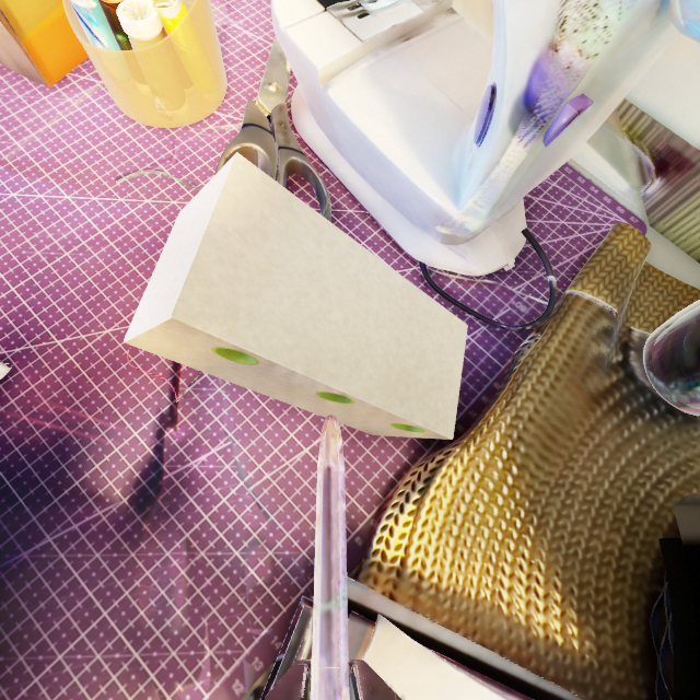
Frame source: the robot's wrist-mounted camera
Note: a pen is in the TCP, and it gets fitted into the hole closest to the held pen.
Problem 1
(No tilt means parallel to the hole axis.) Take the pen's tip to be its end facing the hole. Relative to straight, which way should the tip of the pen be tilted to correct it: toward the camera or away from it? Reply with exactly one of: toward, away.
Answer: toward

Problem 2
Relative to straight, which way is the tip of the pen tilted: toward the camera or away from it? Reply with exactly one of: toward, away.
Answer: away

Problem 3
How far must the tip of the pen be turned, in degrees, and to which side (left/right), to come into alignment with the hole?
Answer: 11 degrees, right

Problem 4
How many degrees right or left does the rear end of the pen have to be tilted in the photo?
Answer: 11° left.

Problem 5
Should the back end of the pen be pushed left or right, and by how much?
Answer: Left, 11°
